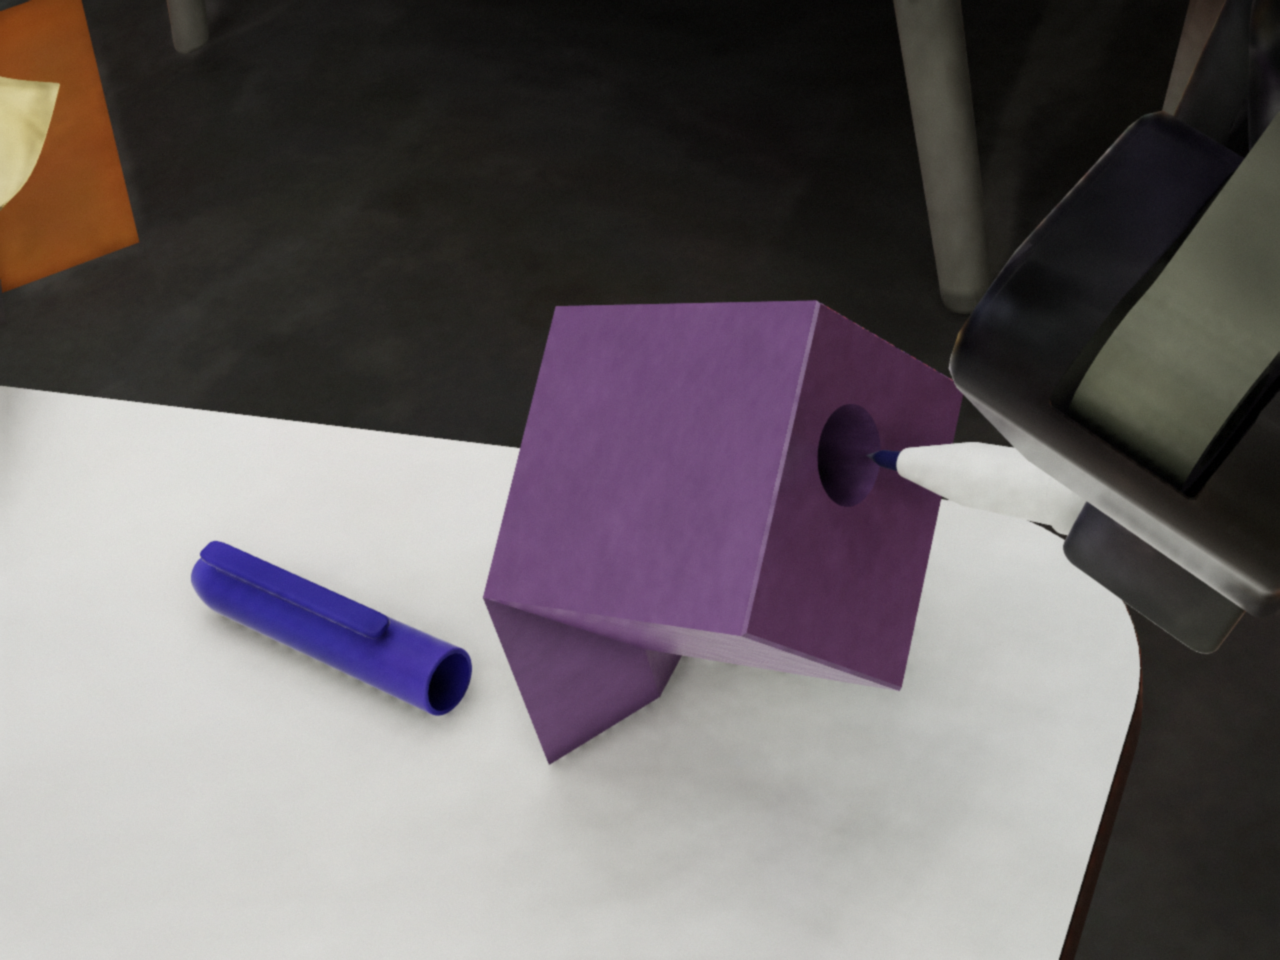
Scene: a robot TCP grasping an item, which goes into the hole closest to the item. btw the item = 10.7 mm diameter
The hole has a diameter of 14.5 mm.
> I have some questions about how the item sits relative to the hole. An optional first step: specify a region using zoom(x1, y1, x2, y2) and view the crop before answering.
zoom(780, 180, 1210, 610)
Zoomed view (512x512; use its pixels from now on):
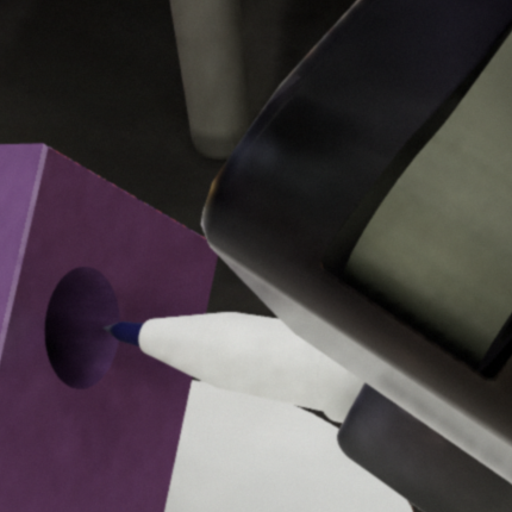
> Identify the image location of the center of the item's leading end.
[102, 327]
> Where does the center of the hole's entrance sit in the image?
[83, 327]
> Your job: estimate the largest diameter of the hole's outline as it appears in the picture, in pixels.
123 px
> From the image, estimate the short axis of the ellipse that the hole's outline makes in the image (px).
75 px
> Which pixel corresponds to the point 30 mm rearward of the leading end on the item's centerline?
[316, 366]
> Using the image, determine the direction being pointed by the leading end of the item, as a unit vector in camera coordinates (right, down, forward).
[-0.68, -0.15, 0.72]
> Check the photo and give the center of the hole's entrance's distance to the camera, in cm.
25.6 cm
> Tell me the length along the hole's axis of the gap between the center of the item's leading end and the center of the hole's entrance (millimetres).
3 mm
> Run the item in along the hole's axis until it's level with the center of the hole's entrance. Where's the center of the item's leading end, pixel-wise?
[81, 326]
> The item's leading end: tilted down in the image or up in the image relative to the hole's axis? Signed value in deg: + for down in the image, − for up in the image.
-5.7
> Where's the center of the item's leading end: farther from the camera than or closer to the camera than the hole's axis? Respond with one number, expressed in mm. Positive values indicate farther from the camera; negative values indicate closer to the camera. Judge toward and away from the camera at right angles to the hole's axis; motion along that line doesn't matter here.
0
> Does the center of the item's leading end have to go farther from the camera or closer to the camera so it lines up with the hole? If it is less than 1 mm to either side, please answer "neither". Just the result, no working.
neither
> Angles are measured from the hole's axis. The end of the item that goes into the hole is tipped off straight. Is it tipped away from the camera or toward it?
away
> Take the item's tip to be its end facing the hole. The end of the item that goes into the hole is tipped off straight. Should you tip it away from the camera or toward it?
toward
